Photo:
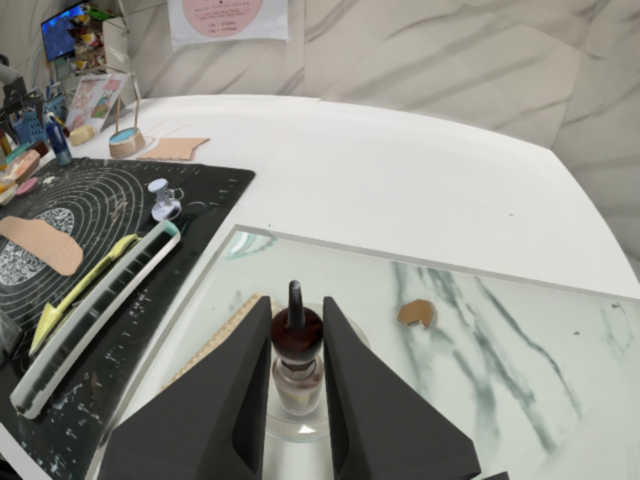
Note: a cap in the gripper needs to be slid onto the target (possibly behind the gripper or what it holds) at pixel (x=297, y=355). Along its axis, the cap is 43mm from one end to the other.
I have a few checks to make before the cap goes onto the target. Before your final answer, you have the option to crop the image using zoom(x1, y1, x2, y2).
zoom(220, 270, 350, 400)
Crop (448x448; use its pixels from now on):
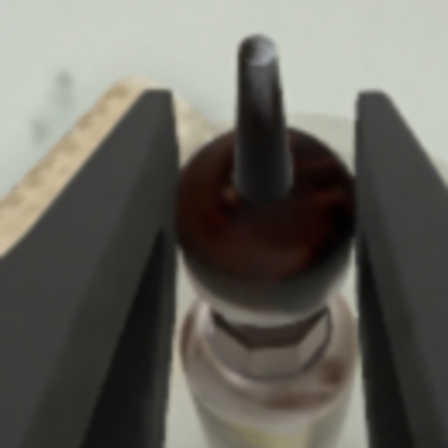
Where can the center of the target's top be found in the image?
(267, 295)
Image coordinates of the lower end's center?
(267, 252)
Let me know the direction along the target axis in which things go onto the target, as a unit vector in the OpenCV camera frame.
[-0.04, 0.71, 0.70]
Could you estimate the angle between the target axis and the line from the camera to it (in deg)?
23°
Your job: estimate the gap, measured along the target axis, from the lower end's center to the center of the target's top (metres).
0.010 m
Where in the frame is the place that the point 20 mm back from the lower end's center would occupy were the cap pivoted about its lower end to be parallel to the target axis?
(262, 171)
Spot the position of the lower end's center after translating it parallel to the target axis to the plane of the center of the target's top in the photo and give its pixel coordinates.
(269, 284)
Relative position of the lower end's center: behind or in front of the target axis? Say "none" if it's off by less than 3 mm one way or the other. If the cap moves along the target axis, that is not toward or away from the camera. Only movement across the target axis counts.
none
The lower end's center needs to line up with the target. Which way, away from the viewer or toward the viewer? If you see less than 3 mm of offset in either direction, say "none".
none
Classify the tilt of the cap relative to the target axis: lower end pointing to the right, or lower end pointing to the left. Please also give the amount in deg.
0°
